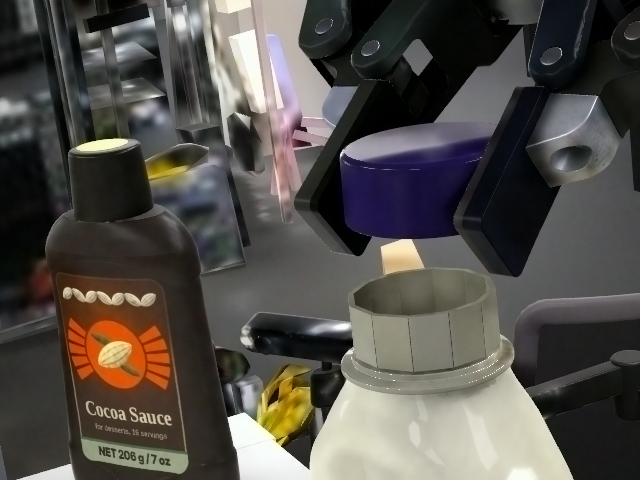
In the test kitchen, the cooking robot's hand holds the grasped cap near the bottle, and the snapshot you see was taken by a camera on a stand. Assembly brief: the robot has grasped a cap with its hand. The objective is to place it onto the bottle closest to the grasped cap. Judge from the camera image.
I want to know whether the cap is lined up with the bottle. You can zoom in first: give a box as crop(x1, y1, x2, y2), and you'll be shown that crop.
crop(240, 60, 620, 440)
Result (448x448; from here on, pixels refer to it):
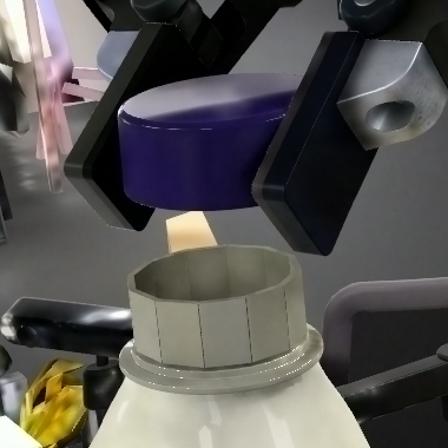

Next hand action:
Move the cap 5 mm left and 2 mm away from the camera. Then push it straight on.
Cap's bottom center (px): (228, 180)
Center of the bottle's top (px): (213, 272)
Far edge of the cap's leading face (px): (225, 153)
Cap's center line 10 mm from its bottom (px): (223, 131)
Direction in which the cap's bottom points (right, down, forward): [0.12, 0.95, 0.29]
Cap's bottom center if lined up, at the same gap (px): (204, 180)
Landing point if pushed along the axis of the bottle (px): (237, 273)
